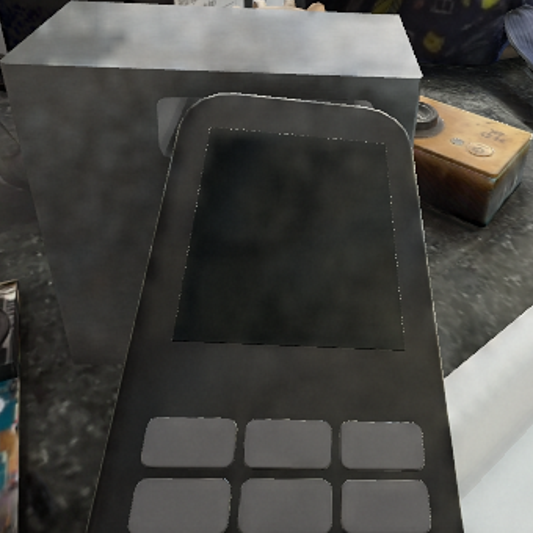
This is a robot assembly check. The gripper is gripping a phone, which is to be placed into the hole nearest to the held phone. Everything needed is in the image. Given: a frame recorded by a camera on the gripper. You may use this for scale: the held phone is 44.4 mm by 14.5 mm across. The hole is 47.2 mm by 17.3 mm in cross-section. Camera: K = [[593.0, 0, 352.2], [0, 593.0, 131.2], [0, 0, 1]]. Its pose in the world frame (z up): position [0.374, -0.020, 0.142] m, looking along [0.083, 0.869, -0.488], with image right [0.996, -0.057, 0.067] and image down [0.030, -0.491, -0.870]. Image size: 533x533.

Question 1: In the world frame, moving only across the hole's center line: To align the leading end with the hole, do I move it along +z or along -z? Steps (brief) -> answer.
Move right ≈ -6.4 mm, along [1.00, 0.00, -0.08]
Move farther from the camera ≈ 7.8 mm, along [-0.08, 0.00, -1.00]
z: -6.4 × -0.08 + 7.8 × -1.0 = -7.3 mm
So: -z
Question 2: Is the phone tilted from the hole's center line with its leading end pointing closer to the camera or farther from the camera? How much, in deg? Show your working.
Leading end at (297, 120)
50 mm back along its center line: (287, 362)
If it were straight, that would be at (288, 301)
The difference has a component of 73.5 px farther from the camera
At about 5.09 px/mm, that's 73.5 / 5.09 = 14.4 mm
Its tail end leans asin(14.4 / 50) = 17° that way, so its leading end points closer to the camera
So: Closer, 17°
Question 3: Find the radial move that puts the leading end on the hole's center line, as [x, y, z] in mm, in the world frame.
[-7.0, 0.0, -7.3]
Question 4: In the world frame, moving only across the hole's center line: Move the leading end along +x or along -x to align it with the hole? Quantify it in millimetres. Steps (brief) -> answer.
Move right ≈ -6.4 mm, along [1.00, 0.00, -0.08]
Move farther from the camera ≈ 7.8 mm, along [-0.08, 0.00, -1.00]
x: -6.4 × 1.0 + 7.8 × -0.08 = -7.0 mm
So: -x, 7.0 mm
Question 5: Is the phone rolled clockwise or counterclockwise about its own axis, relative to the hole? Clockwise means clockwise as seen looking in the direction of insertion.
Clockwise
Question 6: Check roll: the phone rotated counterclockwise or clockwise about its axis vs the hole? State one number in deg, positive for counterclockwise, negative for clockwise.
-7
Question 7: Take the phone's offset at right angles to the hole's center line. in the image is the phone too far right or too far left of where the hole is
too far right
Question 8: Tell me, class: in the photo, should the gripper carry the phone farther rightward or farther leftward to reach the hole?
It should carry it farther leftward.
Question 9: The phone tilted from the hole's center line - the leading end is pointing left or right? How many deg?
Left, 1°
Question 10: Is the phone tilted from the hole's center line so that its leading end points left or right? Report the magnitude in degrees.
Left, 1°
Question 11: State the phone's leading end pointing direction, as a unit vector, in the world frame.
[0.00, 0.96, 0.29]
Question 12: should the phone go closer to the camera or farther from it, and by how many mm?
farther from the camera, 7.8 mm
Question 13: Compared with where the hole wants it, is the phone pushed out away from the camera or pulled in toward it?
Pulled in
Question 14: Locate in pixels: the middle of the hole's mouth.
(265, 130)
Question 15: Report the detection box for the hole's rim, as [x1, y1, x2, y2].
[154, 93, 374, 166]
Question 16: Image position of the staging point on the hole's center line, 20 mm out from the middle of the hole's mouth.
(258, 181)
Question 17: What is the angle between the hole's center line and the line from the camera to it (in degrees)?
30°
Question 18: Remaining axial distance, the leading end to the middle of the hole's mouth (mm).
8.4 mm
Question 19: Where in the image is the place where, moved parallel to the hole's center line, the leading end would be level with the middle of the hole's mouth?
(298, 102)
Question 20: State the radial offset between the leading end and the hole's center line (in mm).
10.1 mm
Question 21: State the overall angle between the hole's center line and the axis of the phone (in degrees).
17°
